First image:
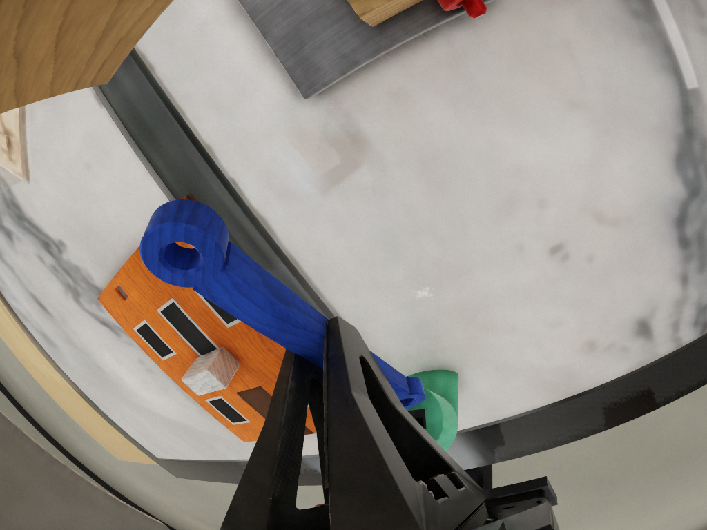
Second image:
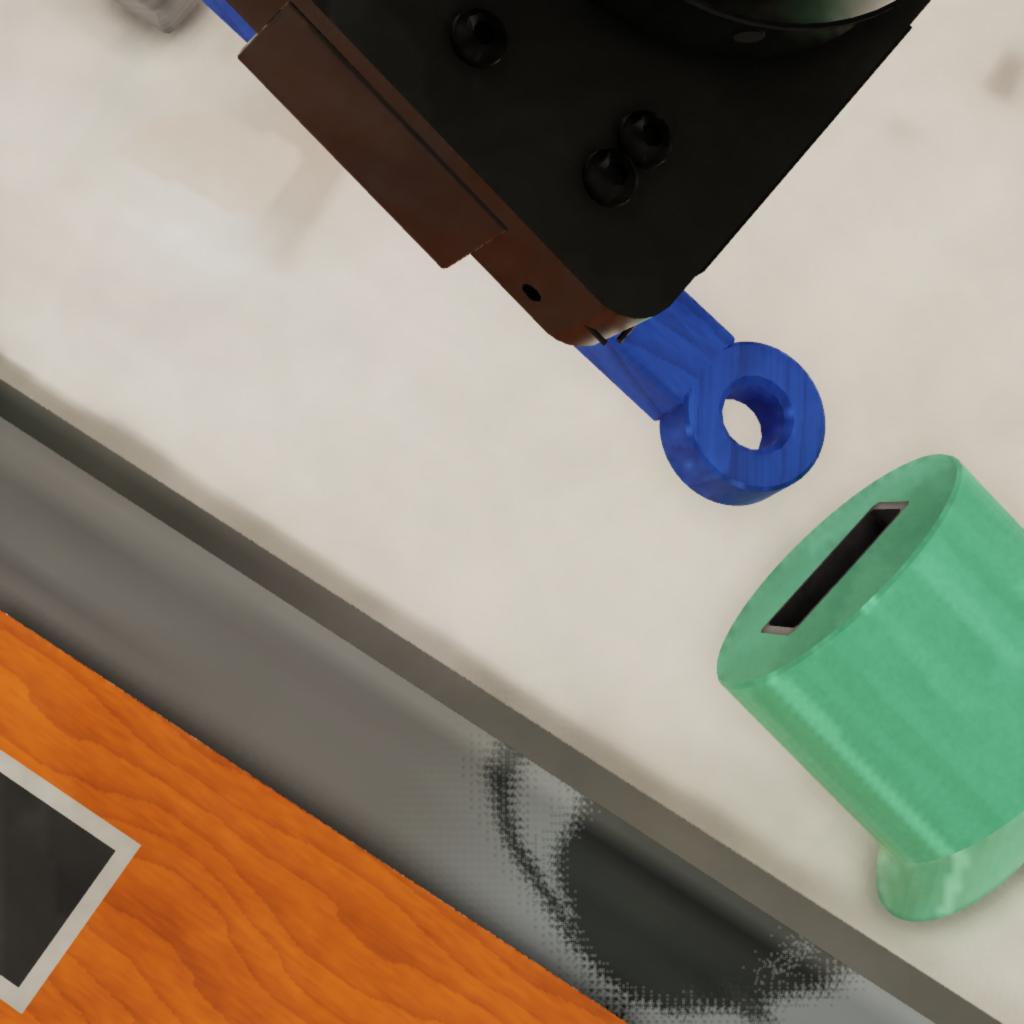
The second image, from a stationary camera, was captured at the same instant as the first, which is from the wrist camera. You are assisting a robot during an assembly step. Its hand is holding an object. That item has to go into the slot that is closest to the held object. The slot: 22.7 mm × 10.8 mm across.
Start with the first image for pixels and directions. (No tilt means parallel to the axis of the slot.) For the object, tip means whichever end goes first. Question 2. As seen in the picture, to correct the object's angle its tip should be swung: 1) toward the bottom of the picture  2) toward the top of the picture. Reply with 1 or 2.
2
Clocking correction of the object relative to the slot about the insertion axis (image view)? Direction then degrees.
CW 12 deg
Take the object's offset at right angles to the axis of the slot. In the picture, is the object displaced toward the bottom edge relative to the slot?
No
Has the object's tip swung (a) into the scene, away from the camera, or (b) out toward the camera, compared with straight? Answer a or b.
b
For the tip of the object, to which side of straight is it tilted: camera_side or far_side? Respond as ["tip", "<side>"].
["tip", "camera_side"]
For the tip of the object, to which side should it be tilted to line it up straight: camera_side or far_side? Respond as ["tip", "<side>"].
["tip", "far_side"]
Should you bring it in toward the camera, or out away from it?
Out away from it
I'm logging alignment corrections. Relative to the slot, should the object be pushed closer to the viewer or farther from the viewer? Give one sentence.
It should be pushed farther from the viewer.
